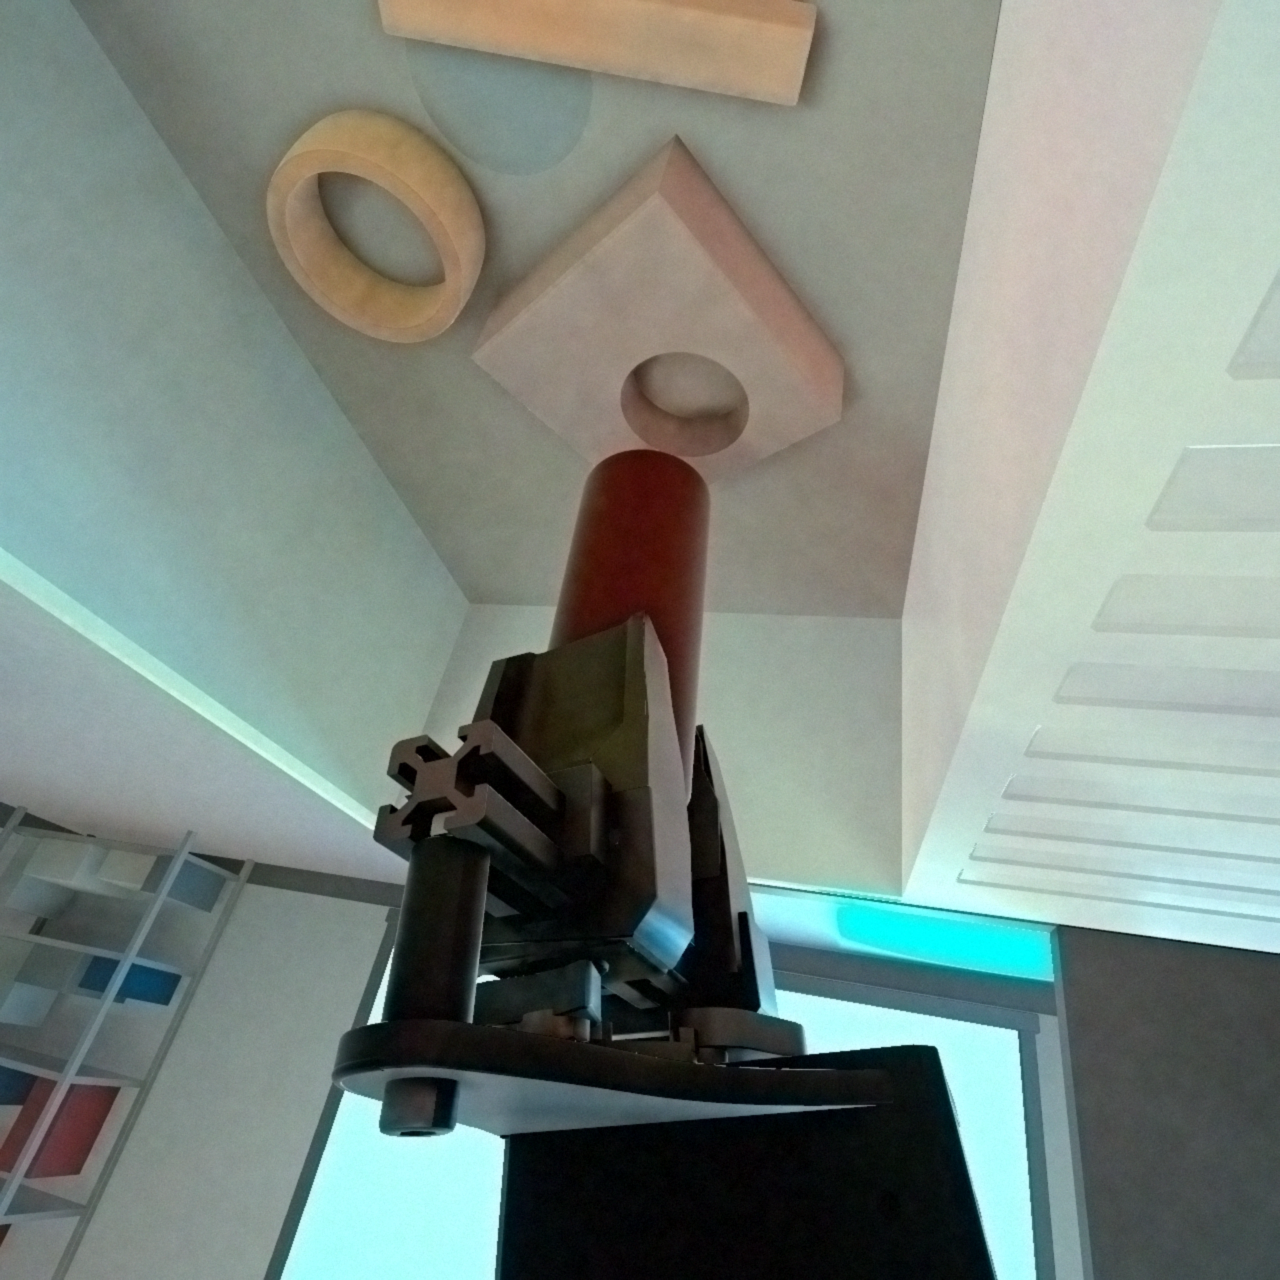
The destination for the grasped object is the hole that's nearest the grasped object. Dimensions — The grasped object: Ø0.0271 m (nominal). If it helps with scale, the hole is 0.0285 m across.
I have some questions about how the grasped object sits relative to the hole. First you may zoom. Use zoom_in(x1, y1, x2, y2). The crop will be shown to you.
zoom_in(490, 240, 930, 680)
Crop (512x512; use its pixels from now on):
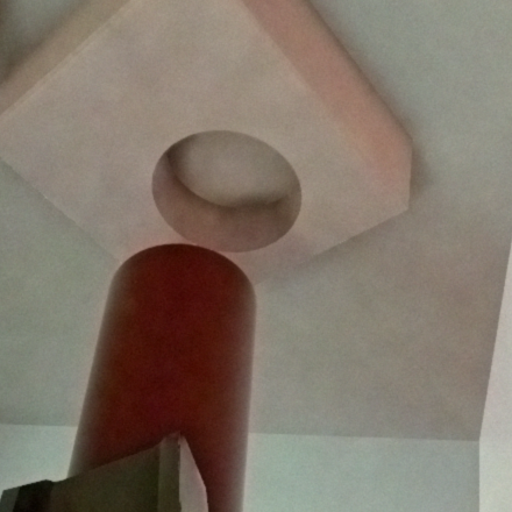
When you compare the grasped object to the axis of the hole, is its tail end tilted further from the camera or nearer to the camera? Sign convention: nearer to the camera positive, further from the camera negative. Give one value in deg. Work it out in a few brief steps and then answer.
If it were straight, the grasped object would be seen about 48° from end-on
It's seen about 43° from end-on
Its tail end leans 48 - 43 = 5° nearer to the camera, so its leading end points further from the camera
=> 5
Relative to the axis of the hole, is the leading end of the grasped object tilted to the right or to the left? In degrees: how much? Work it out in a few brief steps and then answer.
Leading end at [182, 301]
30 mm back along its center line: [164, 429]
If it were straight, that would be at [150, 436]
The difference has a component of 12.2 px to the right
At about 6.16 px/mm, that's 12.2 / 6.16 = 2.0 mm
Its tail end leans asin(2.0 / 30) = 4° that way, so its leading end points to the left
=> 4° left
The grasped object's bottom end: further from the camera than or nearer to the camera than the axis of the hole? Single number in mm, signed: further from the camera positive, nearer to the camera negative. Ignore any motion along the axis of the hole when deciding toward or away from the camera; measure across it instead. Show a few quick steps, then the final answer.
Leading end at [182, 301], hole at [225, 195]
Gap along the axis ≈ 22.1 mm
Pushed straight in, it lands at [203, 218]
Its miss has a component of 27.2 px further from the camera
Scale that way ≈ 4.05 px/mm
Offset = 27.2 / 4.05 = 6.7 mm
=> 6.7
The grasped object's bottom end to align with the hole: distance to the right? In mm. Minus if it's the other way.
3.3
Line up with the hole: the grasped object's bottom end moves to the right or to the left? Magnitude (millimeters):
3.3 mm right
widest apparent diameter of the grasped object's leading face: 149 px
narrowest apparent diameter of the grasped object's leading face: 111 px
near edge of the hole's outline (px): [241, 132]
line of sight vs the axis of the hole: 41°
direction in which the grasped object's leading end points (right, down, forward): [0.11, -0.80, 0.59]
